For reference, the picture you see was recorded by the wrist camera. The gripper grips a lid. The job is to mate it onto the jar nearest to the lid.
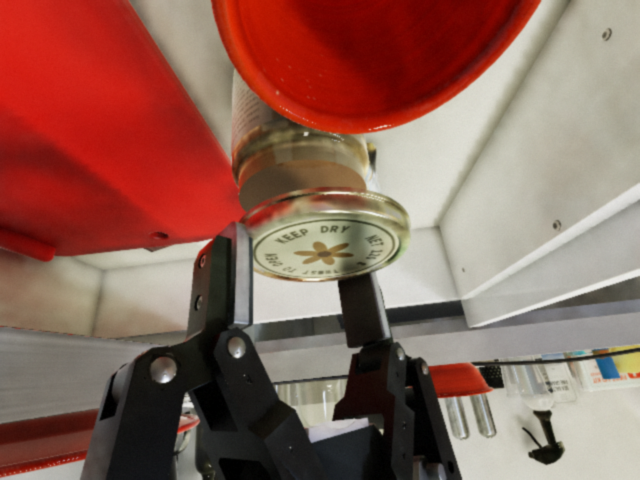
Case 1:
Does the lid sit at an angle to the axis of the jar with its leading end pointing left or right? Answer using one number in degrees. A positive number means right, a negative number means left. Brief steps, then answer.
Leading end at (323, 237)
10 mm back along its center line: (324, 258)
If it were straight, that would be at (325, 258)
The difference has a component of 0.6 px left
At about 2.38 px/mm, that's 0.6 / 2.38 = 0.3 mm
Its back end leans asin(0.3 / 10) = 2° that way, so its leading end points right
Answer: +2
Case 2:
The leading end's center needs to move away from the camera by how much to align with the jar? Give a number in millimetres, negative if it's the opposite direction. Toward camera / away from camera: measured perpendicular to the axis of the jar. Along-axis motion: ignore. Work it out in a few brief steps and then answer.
Leading end at (323, 237), jar at (303, 199)
Gap along the axis ≈ 31.0 mm
Pushed straight on, it lands at (316, 177)
Its miss has a component of 20.9 px towards the camera
Scale that way ≈ 1.08 px/mm
Offset = 20.9 / 1.08 = 19.4 mm
Answer: +19.4
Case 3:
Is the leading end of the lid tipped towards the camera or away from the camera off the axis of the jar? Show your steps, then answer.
If it were straight, the lid would be seen about 67° from end-on
It's seen about 63° from end-on
Its back end leans 67 - 63 = 4° towards the camera, so its leading end points away from the camera
Answer: Away
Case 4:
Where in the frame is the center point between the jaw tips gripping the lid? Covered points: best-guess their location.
(300, 244)
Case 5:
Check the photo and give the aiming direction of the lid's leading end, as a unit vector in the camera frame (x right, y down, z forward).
[-0.07, -0.90, 0.44]
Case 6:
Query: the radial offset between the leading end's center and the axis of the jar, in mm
20.6 mm
